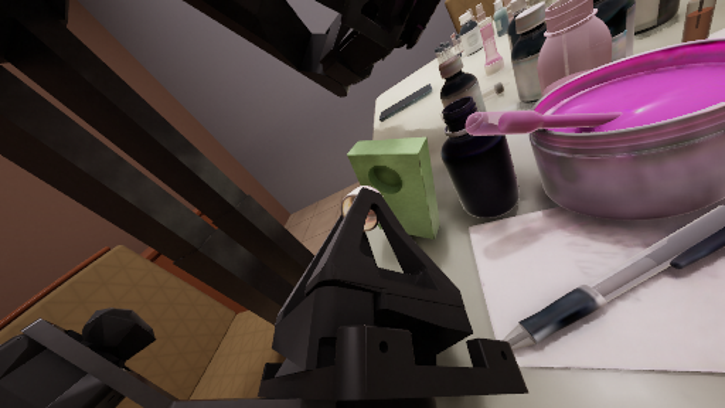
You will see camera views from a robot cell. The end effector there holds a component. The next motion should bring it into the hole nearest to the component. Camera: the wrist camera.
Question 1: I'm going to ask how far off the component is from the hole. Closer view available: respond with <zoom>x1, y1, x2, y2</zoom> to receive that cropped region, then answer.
<zoom>290, 100, 440, 250</zoom>
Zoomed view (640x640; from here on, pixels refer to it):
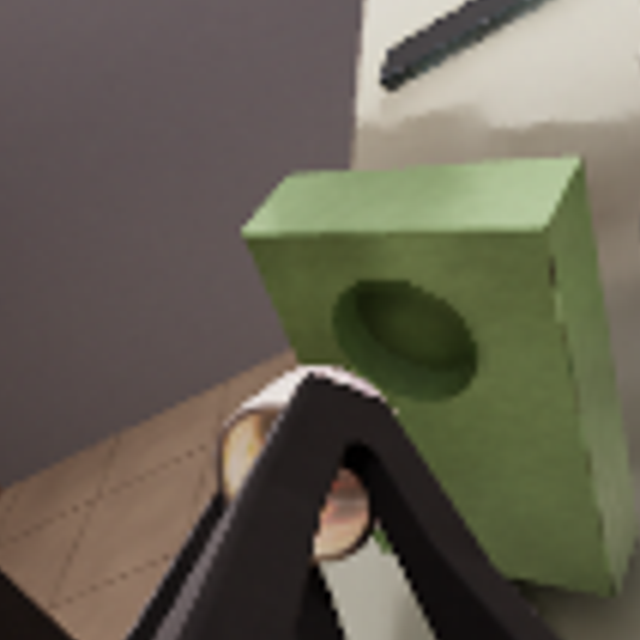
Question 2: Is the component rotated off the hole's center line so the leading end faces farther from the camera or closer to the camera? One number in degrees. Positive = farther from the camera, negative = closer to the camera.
16
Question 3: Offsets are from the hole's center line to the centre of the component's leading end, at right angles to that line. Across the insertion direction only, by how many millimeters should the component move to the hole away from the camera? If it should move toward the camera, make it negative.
+7.1 mm
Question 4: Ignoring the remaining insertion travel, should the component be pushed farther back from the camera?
Yes.
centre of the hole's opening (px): (403, 342)
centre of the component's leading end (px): (334, 438)
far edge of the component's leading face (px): (301, 488)
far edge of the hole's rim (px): (377, 384)
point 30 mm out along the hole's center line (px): (337, 451)
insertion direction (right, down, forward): [0.45, -0.70, 0.55]
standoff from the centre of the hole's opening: 33.0 mm
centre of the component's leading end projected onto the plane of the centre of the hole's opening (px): (409, 317)
